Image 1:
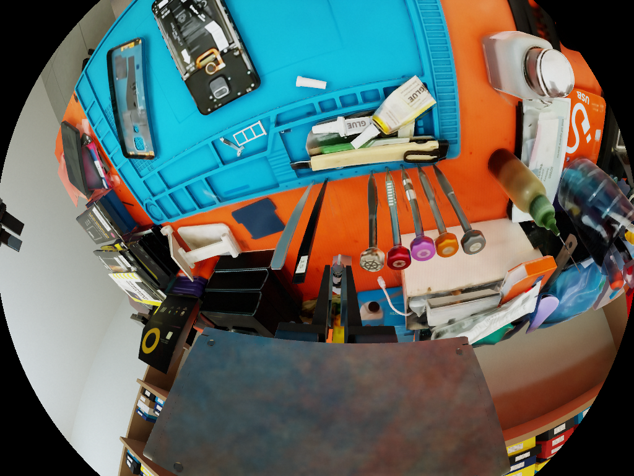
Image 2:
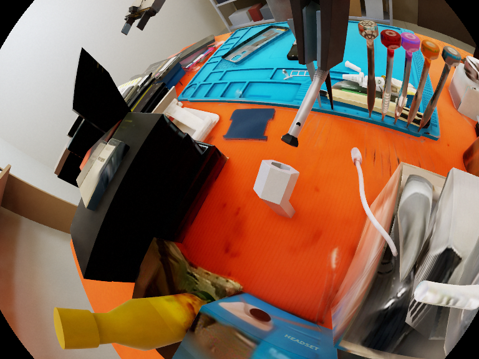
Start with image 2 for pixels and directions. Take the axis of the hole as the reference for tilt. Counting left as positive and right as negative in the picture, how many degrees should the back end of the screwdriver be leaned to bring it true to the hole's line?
8.3°
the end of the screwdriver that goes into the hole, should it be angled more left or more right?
right
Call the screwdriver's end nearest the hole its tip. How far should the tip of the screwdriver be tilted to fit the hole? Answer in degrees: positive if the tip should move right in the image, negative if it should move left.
+8.3°
